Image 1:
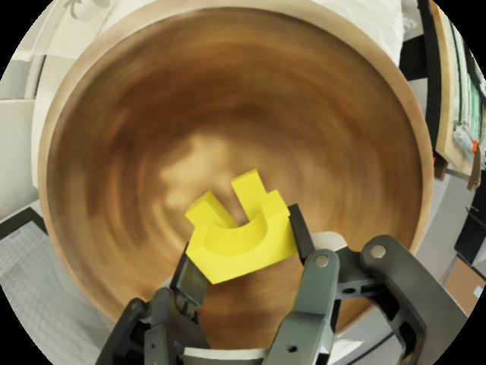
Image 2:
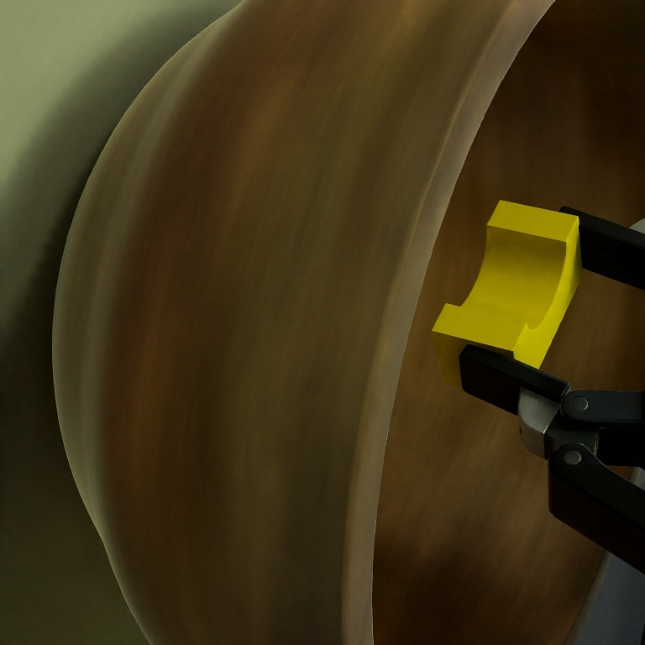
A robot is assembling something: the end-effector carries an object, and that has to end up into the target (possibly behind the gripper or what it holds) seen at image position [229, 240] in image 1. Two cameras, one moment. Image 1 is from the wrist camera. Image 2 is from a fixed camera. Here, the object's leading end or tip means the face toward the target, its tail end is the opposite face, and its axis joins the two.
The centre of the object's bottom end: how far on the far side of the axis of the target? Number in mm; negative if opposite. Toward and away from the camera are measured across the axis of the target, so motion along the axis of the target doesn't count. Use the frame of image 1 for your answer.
-17.3
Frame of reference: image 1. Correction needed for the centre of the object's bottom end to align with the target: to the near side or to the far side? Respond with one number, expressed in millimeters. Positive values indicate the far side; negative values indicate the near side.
+17.3
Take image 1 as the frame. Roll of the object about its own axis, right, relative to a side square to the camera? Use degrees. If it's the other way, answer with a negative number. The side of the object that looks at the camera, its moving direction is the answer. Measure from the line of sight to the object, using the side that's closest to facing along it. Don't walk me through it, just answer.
-23
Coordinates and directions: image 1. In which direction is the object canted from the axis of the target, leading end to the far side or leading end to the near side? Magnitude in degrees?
1° to the near side
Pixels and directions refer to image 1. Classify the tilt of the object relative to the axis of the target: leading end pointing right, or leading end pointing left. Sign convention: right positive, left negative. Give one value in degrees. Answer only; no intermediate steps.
-1
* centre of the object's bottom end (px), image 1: (244, 226)
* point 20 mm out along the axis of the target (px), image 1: (227, 257)
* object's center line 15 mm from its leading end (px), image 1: (244, 239)
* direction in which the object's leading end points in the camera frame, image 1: [-0.03, -0.31, 0.95]
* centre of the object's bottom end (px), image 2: (471, 290)
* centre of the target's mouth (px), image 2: (436, 341)
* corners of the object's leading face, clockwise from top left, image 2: (498, 199), (508, 254), (442, 382), (430, 330)
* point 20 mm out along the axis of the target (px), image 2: (490, 354)
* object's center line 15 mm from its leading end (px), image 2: (511, 300)
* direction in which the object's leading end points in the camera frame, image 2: [-0.88, -0.23, 0.42]
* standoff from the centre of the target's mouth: 7.2 mm
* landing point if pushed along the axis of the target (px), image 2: (452, 286)
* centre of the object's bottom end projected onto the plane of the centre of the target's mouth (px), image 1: (243, 221)
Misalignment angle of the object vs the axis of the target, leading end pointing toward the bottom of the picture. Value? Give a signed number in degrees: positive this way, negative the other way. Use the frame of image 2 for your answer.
0
